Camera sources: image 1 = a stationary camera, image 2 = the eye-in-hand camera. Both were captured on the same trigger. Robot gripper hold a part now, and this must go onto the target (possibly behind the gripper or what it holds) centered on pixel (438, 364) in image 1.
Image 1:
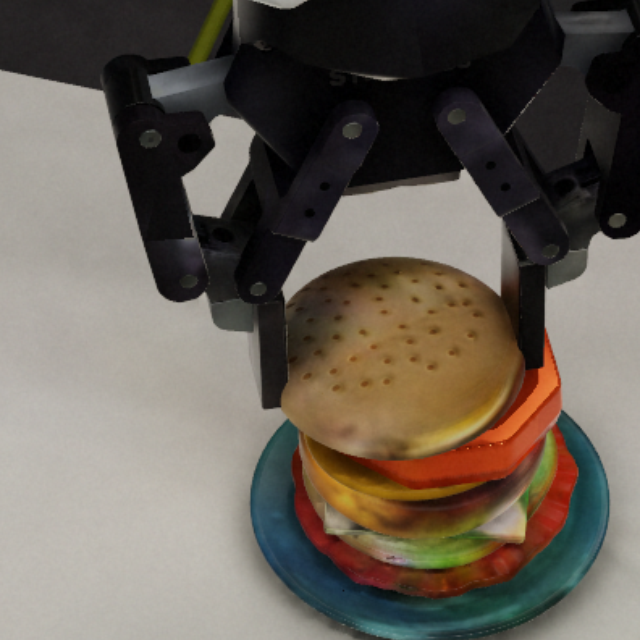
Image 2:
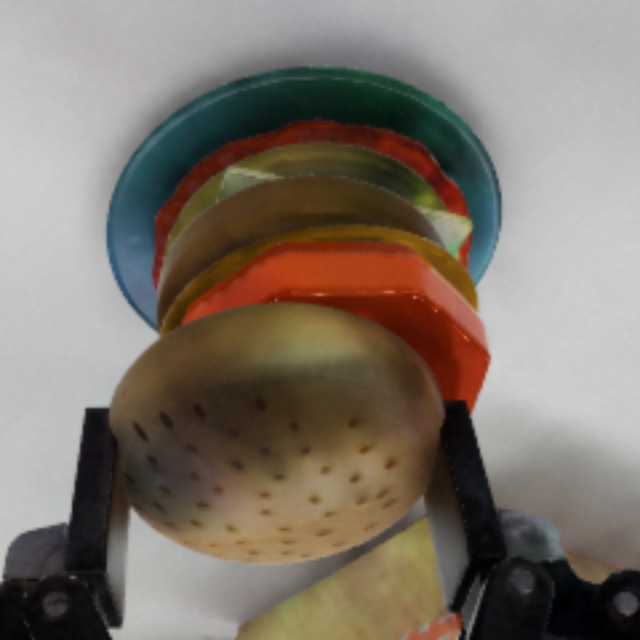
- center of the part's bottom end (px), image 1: [395, 373]
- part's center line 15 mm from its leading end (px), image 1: [394, 330]
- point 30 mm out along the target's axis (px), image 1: [440, 284]
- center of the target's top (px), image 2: [335, 401]
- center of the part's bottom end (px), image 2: [274, 425]
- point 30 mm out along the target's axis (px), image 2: [351, 529]
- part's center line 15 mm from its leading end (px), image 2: [277, 484]
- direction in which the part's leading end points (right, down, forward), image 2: [-0.09, -0.69, 0.72]
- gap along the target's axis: 3.0 mm
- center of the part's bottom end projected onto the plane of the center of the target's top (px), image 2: [273, 414]
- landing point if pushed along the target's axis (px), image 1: [395, 380]
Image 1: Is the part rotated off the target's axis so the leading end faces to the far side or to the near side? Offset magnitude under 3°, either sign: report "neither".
near side
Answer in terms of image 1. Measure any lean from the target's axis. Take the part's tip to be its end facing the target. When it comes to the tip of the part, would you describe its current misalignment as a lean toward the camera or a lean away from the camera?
Toward
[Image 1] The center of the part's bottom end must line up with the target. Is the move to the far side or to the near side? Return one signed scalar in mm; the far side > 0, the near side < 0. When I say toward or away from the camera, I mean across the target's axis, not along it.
6.4
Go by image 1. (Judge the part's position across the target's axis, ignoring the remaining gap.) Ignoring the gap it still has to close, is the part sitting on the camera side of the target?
Yes
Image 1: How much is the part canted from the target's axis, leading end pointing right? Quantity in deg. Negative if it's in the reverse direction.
1
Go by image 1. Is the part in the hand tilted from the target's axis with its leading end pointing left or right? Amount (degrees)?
right, 1°
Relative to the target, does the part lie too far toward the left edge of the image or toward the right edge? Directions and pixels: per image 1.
It lies too far toward the left edge.
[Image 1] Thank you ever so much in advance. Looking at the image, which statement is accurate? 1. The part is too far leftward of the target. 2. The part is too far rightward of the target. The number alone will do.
1
